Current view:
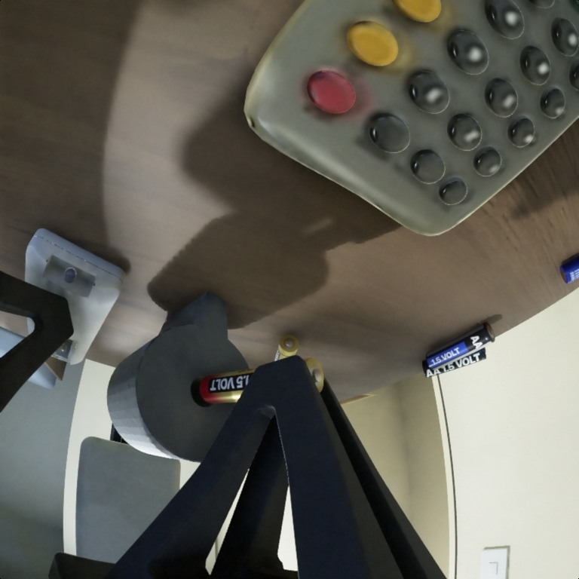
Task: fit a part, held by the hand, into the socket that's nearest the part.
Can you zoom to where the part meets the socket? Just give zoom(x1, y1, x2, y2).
zoom(180, 320, 280, 420)
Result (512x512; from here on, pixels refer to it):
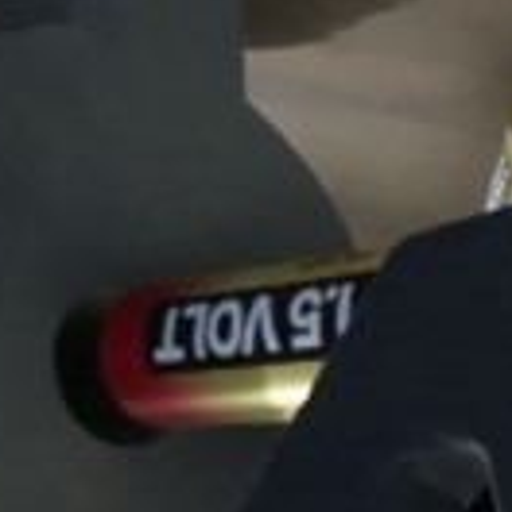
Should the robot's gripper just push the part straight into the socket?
No. Tilt the part's rear end 6 deg up in the image and 6 deg towards the camera, pivoting on its leading end. Move the part 2 mm towards the camera. Then guide it straight in.
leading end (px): (152, 355)
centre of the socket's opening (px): (124, 368)
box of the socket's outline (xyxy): [53, 288, 191, 447]
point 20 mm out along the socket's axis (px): (298, 325)
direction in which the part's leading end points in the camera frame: [-0.83, 0.29, 0.48]
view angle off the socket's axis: 33 deg
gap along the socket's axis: 1 mm
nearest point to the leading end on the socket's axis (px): (132, 366)
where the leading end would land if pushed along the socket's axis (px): (144, 357)
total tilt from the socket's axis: 9 deg
